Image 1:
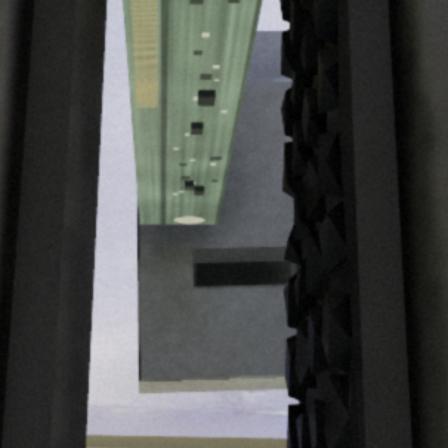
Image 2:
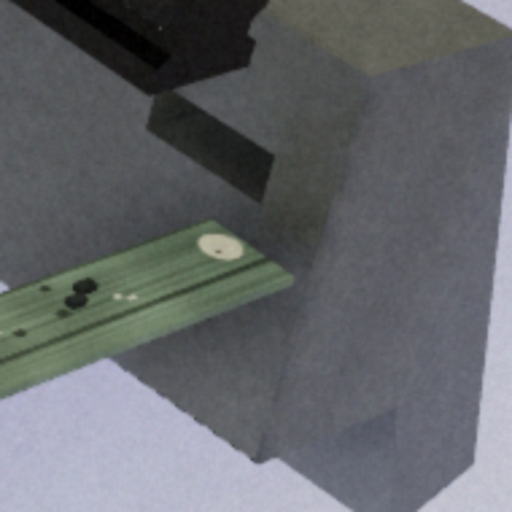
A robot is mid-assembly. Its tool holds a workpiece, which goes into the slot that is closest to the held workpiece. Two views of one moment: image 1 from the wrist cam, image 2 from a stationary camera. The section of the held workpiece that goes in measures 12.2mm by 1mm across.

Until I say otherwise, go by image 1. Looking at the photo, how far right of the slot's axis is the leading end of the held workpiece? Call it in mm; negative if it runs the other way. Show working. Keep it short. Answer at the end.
Leading end at [178, 221], slot at [247, 266]
Gap along the axis ≈ 2.7 mm
Pushed straight in, it lands at [178, 225]
Its miss has a component of 69.0 px left
Scale that way ≈ 6.33 px/mm
Offset = 69.0 / 6.33 = 10.9 mm
Answer: -10.9

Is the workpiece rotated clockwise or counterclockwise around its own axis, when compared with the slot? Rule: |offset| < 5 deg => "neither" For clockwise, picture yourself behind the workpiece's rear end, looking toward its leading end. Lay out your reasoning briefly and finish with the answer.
Across its leading end, its midline runs from [139, 221] to [217, 221]
Matched to the slot, that would run from [139, 222] to [217, 220]
So it's rolled about 2° clockwise
Answer: neither

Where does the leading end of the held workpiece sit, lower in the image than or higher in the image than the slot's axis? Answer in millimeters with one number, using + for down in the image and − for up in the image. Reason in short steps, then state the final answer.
Leading end at [178, 221], slot at [247, 266]
Gap along the axis ≈ 2.7 mm
Pushed straight in, it lands at [178, 225]
Its miss has a component of 40.4 px up in the image
Scale that way ≈ 6.36 px/mm
Offset = 40.4 / 6.36 = 6.4 mm
Answer: -6.4

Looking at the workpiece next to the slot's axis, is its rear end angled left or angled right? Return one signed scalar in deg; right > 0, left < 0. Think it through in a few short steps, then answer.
Leading end at [178, 221]
50 mm back along its center line: [184, 125]
If it were straight, that would be at [191, 132]
The difference has a component of 7.0 px left
At about 8.54 px/mm, that's 7.0 / 8.54 = 0.8 mm
Its rear end leans asin(0.8 / 50) = 1° that way, so its leading end points right
Answer: -1

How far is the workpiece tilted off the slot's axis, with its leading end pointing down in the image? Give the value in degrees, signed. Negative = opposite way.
1

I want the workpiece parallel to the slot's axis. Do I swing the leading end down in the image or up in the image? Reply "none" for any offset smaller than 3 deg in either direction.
none
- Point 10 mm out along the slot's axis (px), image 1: [252, 254]
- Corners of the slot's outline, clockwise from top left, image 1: [192, 248], [300, 246], [302, 283], [193, 286]
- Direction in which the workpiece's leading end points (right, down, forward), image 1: [-0.05, 0.39, 0.92]
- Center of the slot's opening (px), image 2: [209, 142]
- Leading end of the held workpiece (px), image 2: [250, 250]
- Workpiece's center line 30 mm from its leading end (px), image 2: [54, 324]
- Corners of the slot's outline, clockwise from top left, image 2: [158, 81], [275, 155], [261, 204], [145, 129]
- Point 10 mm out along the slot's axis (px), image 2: [145, 160]
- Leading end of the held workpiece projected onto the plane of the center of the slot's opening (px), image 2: [267, 245]
